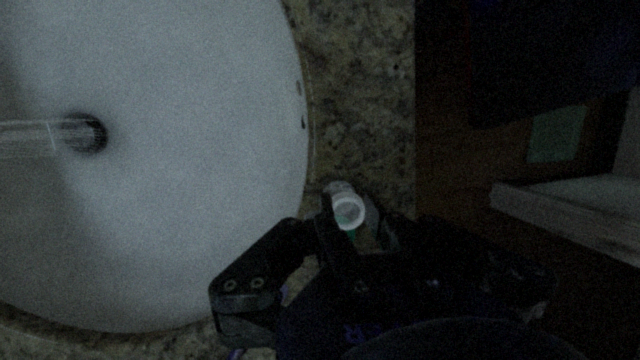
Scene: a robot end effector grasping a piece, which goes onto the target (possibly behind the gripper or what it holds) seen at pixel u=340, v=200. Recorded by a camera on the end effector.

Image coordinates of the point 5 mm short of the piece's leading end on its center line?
[346, 212]

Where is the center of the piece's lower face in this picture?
[345, 209]

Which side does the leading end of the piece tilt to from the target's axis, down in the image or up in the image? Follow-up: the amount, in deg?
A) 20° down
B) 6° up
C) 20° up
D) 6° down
B

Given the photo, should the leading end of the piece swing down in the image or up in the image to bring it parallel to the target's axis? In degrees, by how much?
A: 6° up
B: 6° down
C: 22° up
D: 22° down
B

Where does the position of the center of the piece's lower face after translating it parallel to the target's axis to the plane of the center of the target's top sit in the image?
[342, 205]

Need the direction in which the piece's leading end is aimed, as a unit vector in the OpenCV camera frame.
[-0.06, -0.35, 0.94]

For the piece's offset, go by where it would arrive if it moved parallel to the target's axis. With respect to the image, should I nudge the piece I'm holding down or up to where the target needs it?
up

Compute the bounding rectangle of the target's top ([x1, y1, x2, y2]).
[324, 185, 355, 215]

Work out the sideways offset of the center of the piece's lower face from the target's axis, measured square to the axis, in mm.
5.4

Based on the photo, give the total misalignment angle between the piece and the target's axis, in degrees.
7
